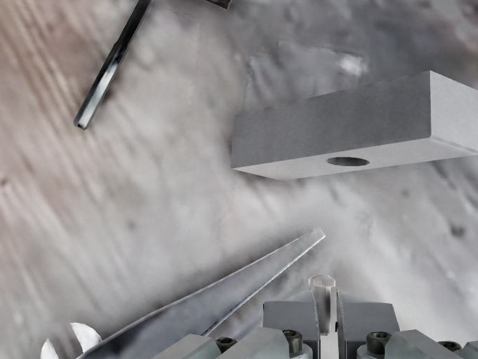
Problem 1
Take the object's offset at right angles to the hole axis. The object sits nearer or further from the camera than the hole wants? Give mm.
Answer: Further, 2.5 mm.
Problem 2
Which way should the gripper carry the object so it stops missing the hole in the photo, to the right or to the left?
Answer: It should carry it to the right.
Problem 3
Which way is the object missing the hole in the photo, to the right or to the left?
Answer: It's missing it to the left.
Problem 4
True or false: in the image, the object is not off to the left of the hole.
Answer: False
